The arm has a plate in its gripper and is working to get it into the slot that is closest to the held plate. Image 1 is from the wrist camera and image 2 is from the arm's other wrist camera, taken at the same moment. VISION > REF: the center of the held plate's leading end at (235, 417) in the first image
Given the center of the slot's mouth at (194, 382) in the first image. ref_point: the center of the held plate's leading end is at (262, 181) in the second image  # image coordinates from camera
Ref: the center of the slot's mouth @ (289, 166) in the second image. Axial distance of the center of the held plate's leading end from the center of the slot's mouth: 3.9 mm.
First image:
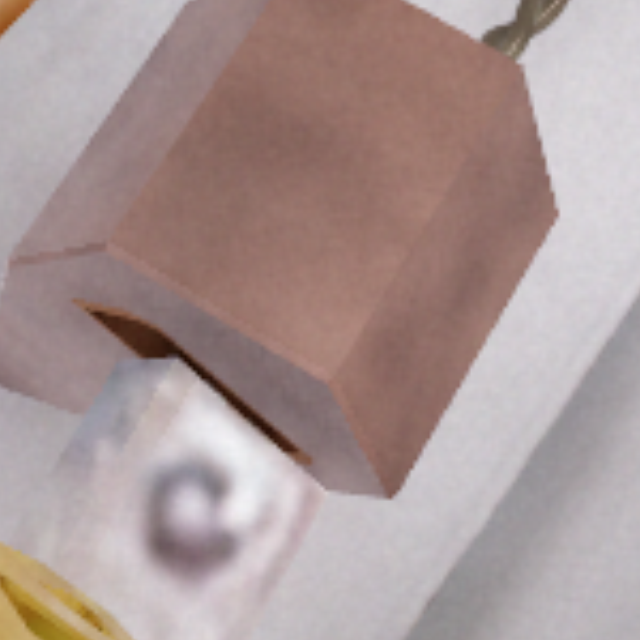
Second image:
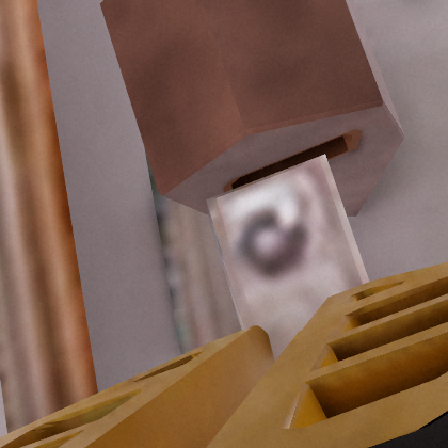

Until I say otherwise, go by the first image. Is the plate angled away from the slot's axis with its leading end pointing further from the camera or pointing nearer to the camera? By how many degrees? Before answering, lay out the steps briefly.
If it were straight, the plate would be seen about 73° from end-on
It's seen about 69° from end-on
Its back end leans 73 - 69 = 4° nearer to the camera, so its leading end points further from the camera
Final answer: Further, 4°
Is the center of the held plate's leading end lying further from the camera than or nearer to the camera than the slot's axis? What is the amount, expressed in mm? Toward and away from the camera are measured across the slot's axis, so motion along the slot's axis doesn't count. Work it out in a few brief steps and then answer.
The first image: leading end at (235, 417), slot at (194, 382)
The second image: leading end at (262, 181), slot at (289, 166)
Let g be the gap along the axis, d the offset away from the first image's camera, and s the offset to the right in the first image
s ≈ 3.7 mm
In the first image it looks 0.6 mm out along the axis: 0.96 g + 0.29 d - 0.01 s = 0.6
In the second image it looks -3.6 mm across the axis (right is positive): 0.61 d + 0.79 s = -3.6
Solving: g = 3.9 mm, d = -10.7 mm
Final answer: Nearer, 10.7 mm
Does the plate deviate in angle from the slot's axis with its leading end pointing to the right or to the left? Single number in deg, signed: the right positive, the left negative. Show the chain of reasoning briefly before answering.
Leading end at (235, 417)
10 mm back along its center line: (163, 544)
If it were straight, that would be at (156, 543)
The difference has a component of 5.7 px to the right
At about 15.52 px/mm, that's 5.7 / 15.52 = 0.4 mm
Its back end leans asin(0.4 / 10) = 2° that way, so its leading end points to the left
Final answer: -2
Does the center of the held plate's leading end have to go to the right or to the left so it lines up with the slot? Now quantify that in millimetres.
Left, 3.7 mm
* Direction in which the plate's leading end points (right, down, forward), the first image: [0.48, -0.82, 0.31]
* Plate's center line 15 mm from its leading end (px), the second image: (300, 301)
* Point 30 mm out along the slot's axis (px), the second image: (366, 389)
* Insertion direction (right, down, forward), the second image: [-0.33, -0.92, 0.20]
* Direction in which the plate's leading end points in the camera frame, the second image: [-0.31, -0.91, 0.27]
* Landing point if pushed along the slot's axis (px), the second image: (251, 150)
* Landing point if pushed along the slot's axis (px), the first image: (264, 370)
